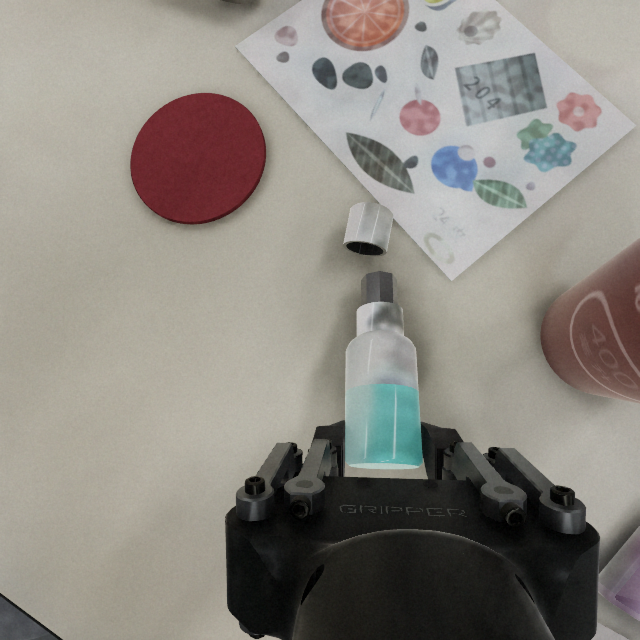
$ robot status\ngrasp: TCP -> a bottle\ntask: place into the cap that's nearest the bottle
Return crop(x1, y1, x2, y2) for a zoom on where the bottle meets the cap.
crop(270, 220, 480, 430)
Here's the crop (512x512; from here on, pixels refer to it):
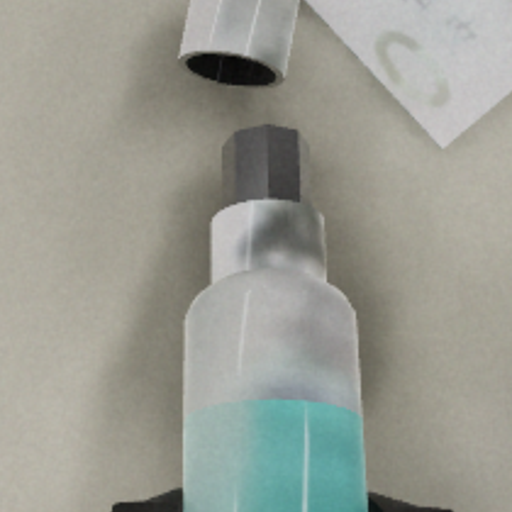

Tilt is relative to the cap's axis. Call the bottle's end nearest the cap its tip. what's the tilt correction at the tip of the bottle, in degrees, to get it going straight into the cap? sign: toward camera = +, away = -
+15°

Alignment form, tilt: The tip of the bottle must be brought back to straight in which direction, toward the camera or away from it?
The tip must be brought back 15° toward the camera.

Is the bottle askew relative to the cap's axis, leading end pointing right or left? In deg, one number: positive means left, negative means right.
10

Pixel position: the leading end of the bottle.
[265, 145]

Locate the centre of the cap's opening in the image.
[230, 70]

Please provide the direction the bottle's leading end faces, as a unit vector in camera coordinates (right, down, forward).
[0.03, -0.92, 0.40]

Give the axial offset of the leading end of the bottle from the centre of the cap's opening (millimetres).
15.5

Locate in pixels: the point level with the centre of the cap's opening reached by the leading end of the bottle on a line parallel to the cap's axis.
[277, 82]
